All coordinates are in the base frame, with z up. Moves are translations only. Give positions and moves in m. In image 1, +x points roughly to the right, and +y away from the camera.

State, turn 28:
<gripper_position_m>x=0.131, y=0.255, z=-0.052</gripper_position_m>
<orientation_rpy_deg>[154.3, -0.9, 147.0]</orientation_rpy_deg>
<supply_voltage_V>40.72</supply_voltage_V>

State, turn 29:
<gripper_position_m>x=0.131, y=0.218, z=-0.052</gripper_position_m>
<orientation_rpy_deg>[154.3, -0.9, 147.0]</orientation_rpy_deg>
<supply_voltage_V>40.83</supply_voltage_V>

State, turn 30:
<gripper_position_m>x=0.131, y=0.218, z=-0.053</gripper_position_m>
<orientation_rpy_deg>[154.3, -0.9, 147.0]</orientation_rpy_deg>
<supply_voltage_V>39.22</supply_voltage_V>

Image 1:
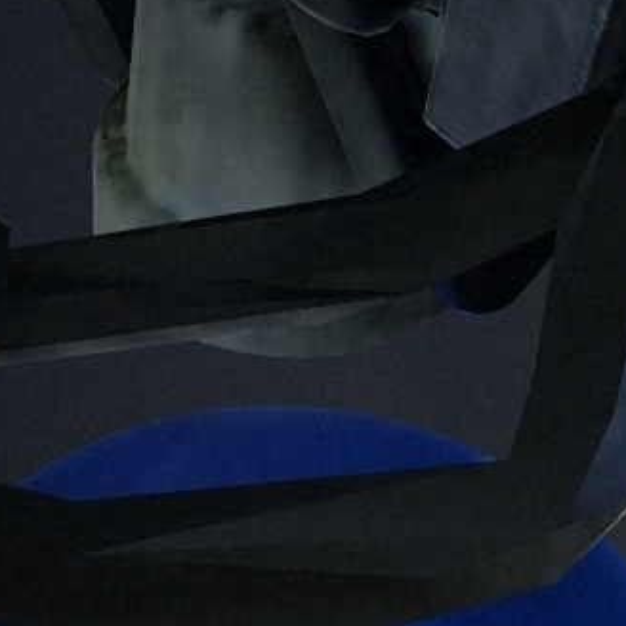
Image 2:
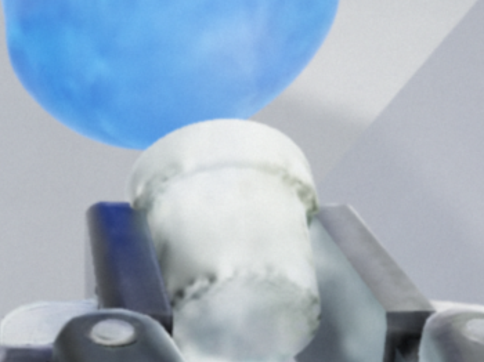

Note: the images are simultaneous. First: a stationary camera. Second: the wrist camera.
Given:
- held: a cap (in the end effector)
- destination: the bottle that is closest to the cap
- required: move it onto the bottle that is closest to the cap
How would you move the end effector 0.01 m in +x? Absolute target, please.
x=0.141, y=0.218, z=-0.053
